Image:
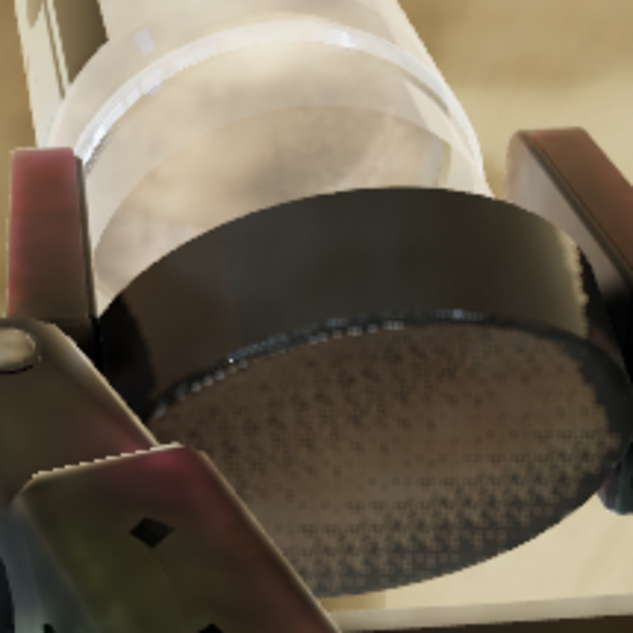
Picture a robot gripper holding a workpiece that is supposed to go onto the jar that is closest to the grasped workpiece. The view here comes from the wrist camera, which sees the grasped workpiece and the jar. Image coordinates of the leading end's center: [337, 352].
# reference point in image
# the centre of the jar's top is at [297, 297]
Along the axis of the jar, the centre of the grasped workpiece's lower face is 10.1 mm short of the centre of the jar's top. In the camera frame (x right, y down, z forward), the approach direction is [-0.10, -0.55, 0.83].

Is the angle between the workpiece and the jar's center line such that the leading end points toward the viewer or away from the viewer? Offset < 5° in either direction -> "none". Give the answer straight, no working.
Toward
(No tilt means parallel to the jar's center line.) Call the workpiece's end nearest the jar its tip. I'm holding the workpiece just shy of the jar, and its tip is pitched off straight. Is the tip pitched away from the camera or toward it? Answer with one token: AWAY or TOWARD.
TOWARD
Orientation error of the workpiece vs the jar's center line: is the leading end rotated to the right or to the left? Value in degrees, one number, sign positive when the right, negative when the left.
6
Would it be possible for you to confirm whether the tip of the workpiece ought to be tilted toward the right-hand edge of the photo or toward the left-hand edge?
It ought to be tilted toward the left-hand edge.
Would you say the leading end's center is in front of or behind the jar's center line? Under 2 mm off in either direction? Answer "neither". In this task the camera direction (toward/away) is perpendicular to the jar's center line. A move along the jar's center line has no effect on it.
neither
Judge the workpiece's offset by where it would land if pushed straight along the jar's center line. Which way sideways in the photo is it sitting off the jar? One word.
right
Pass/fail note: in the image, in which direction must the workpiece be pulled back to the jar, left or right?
Left
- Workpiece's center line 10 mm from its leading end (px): [359, 452]
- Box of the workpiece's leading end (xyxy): [80, 183, 596, 484]
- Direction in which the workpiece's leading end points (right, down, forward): [-0.10, -0.79, 0.60]
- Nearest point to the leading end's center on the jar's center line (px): [320, 363]
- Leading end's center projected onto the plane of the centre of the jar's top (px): [313, 286]
